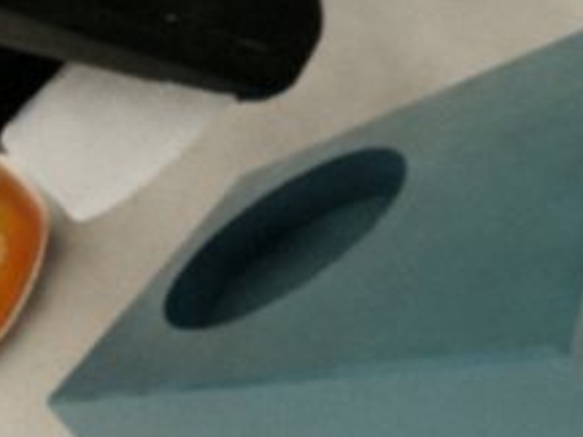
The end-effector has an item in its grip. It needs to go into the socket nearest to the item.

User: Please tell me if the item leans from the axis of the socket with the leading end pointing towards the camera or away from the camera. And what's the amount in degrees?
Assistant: away, 5°

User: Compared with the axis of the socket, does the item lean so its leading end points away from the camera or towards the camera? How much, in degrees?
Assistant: away, 5°

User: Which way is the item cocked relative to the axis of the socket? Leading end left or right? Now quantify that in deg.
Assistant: right, 6°

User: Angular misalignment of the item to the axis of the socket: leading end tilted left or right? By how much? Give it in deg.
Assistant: right, 6°

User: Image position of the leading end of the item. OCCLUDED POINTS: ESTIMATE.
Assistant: [167, 126]

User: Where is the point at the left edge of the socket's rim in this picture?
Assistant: [163, 313]

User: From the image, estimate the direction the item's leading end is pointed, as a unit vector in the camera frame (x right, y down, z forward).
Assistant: [0.67, 0.69, 0.26]

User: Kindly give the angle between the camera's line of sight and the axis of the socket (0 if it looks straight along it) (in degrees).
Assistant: 71°

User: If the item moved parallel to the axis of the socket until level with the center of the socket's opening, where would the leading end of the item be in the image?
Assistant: [259, 252]

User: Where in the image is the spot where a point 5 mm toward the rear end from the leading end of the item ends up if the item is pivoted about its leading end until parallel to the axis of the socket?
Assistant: [141, 91]
